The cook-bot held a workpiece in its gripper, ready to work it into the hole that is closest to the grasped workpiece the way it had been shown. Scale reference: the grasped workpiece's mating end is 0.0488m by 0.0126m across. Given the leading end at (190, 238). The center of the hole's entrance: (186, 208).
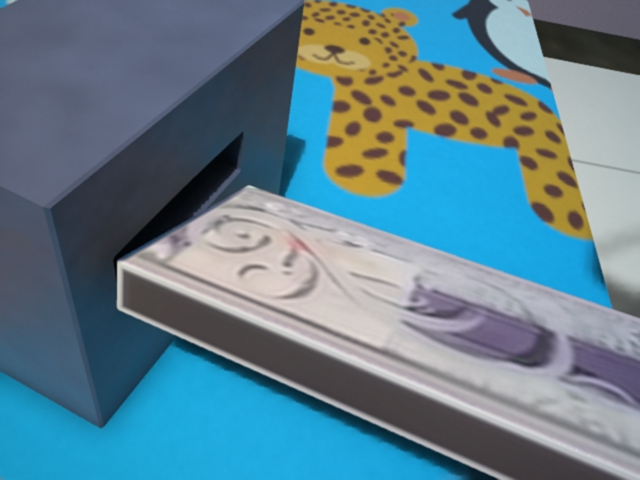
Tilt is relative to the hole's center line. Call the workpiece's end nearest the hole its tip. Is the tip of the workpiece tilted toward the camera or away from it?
away

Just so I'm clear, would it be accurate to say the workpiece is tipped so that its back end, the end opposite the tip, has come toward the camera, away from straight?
Yes

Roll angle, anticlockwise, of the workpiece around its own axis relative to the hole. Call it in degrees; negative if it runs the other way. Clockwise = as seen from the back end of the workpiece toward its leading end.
-18

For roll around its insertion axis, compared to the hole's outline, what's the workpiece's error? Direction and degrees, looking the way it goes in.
Clockwise 18°

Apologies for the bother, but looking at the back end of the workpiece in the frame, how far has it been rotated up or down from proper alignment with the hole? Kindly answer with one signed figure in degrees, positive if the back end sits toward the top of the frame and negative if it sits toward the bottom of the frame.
+4°

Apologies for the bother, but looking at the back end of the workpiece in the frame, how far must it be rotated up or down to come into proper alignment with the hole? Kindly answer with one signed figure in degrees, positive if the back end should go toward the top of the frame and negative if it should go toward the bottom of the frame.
-4°

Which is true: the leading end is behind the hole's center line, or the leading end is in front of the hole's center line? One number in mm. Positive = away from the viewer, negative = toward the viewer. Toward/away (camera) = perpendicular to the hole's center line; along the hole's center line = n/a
-4.6

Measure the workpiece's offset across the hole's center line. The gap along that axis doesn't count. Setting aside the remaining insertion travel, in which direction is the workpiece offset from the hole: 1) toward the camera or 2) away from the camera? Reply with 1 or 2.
1
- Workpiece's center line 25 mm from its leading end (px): (288, 276)
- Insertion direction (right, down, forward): [-0.89, -0.41, 0.20]
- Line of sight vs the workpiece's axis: 61°
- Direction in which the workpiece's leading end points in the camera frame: [-0.90, -0.32, 0.30]
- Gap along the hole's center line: 6.1 mm
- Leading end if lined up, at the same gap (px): (208, 218)
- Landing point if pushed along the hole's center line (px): (167, 227)
